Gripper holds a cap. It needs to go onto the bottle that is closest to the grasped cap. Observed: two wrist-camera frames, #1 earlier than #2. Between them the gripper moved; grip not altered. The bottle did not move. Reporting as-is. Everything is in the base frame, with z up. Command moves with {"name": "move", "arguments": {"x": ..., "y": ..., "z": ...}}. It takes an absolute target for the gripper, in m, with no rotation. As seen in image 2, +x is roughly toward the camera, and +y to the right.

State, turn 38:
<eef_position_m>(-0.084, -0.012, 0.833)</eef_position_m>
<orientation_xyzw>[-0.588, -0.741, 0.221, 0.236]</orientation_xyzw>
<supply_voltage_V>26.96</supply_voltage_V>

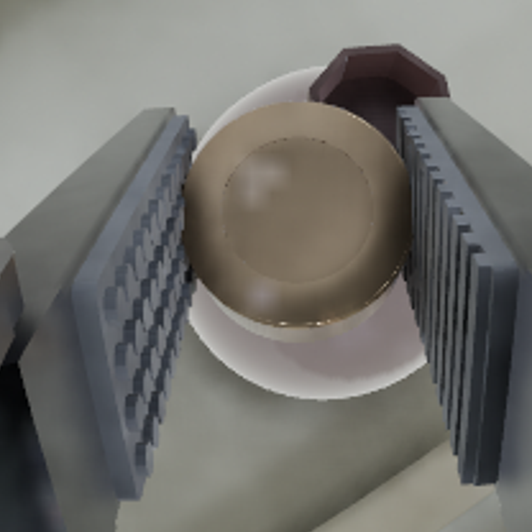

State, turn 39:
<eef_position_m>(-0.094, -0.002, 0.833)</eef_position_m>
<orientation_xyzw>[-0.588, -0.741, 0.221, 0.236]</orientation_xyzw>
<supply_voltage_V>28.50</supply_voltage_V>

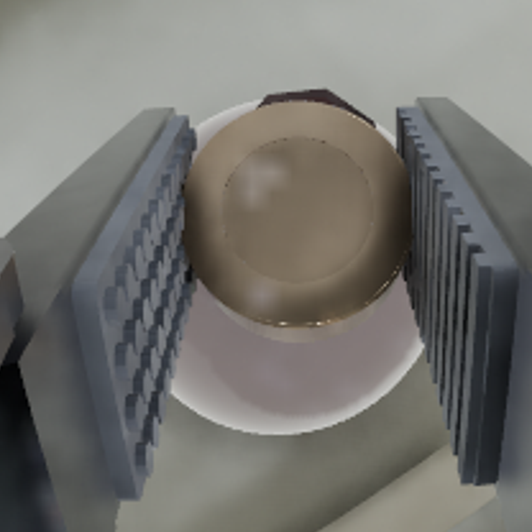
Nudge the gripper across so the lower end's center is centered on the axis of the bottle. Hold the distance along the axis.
{"name": "move", "arguments": {"x": -0.108, "y": -0.003, "z": 0.833}}

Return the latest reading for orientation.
[-0.588, -0.741, 0.221, 0.236]

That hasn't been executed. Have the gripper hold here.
{"name": "move", "arguments": {"x": -0.094, "y": -0.002, "z": 0.833}}
